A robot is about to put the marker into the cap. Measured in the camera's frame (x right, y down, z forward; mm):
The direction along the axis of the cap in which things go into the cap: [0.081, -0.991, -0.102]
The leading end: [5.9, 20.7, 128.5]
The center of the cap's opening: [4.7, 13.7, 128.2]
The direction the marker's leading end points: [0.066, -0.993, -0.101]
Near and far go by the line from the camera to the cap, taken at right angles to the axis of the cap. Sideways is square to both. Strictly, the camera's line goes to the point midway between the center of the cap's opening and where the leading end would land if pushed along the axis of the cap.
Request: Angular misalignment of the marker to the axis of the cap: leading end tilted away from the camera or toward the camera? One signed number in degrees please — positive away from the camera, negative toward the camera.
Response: 0

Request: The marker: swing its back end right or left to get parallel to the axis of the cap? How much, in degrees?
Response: left, 1°

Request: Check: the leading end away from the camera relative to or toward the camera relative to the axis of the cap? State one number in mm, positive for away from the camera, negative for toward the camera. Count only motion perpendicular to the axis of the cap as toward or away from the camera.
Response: 0

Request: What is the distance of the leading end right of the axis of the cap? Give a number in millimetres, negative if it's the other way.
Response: 2
